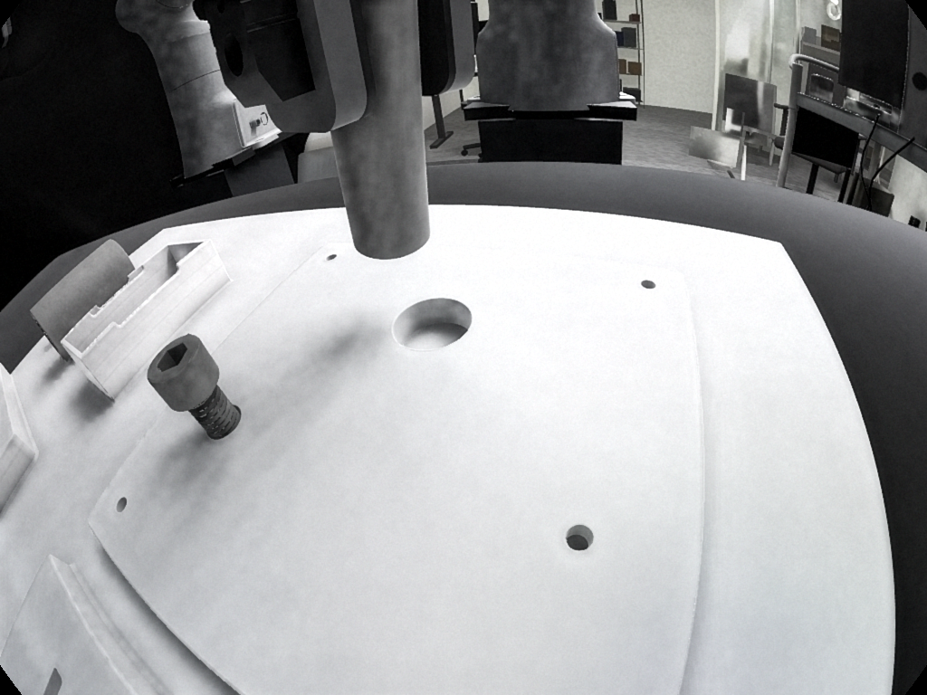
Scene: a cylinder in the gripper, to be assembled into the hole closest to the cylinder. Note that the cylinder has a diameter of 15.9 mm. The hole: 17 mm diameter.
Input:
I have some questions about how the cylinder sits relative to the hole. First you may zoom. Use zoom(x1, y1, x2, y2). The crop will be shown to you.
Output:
zoom(150, 0, 640, 490)
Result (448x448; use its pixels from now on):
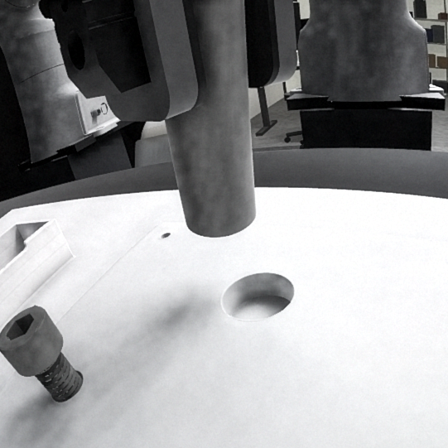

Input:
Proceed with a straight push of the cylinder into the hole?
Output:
Not yet. Tilt the cylinder's top 5 deg left and 10 deg away from the camera, pivoting on its bottom. Shift the cylinder 3.8 mm right and 8.3 mm towards the camera. Then guide it straight in.

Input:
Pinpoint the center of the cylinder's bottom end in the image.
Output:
(221, 217)

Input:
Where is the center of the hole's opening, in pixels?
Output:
(257, 294)

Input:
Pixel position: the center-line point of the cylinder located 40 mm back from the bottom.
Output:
(198, 35)

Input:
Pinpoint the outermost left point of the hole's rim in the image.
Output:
(221, 303)

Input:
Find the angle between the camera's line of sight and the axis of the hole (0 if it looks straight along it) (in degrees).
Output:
52 deg

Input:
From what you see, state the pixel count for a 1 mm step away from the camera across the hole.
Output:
2.6

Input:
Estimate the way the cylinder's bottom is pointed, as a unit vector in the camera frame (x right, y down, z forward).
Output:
[0.00, 0.63, 0.78]

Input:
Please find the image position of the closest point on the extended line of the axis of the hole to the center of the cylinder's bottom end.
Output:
(242, 229)

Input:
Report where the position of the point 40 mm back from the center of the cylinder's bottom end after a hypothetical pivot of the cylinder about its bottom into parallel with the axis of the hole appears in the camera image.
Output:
(179, 39)

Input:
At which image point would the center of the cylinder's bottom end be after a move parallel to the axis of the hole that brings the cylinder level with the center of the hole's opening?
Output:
(237, 278)
